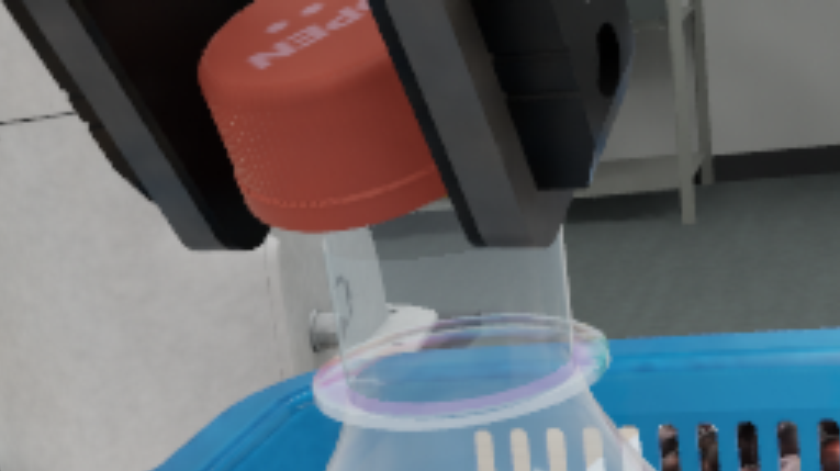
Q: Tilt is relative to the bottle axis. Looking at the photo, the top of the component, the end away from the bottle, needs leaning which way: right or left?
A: right
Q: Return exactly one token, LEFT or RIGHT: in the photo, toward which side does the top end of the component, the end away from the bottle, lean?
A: LEFT
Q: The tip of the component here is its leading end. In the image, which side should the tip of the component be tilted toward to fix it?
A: Left
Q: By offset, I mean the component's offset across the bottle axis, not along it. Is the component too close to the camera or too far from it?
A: Too far
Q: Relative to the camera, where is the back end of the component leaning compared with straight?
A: Toward the camera
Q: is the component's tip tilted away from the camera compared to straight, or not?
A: yes
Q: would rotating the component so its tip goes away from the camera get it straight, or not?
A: no
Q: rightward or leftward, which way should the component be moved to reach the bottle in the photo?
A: rightward
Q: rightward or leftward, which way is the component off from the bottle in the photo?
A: leftward
